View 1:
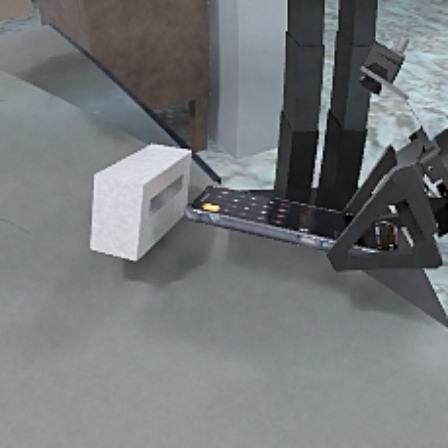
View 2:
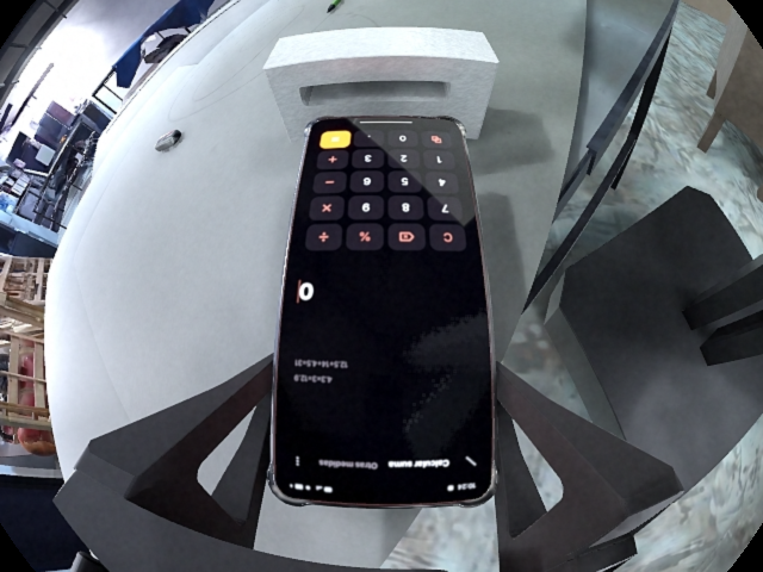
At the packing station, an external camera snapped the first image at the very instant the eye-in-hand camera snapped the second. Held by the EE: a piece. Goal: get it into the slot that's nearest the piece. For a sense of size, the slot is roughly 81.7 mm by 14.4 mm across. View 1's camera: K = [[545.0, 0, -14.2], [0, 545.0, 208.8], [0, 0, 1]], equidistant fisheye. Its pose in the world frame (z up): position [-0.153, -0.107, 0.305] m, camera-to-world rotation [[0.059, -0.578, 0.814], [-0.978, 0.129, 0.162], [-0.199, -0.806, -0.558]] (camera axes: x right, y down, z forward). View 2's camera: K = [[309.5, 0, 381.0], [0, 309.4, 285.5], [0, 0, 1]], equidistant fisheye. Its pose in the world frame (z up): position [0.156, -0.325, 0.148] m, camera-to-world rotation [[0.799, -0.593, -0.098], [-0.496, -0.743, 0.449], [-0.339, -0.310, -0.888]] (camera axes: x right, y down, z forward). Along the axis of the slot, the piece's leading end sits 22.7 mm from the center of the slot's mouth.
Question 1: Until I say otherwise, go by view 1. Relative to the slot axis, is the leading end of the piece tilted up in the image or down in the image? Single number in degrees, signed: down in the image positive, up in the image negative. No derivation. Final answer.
-0.2
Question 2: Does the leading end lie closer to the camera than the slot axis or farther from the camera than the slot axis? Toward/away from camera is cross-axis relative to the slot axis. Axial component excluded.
Farther
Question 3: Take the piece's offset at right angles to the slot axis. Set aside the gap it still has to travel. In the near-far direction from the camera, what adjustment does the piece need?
Move it nearer the camera.
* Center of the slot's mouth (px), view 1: (167, 194)
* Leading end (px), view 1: (195, 200)
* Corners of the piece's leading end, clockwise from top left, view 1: (184, 205), (207, 184), (206, 195), (182, 217)
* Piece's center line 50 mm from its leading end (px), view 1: (256, 213)
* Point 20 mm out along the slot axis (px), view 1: (190, 199)
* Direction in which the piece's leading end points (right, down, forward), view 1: [-0.79, -0.20, 0.57]
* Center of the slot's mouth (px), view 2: (374, 91)
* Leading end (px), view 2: (385, 119)
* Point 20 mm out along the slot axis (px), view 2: (374, 113)
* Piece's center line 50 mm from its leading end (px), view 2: (385, 199)
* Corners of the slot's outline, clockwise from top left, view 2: (298, 87), (452, 82), (448, 102), (303, 106)
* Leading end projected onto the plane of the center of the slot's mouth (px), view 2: (385, 93)
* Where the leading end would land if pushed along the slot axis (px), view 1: (169, 194)
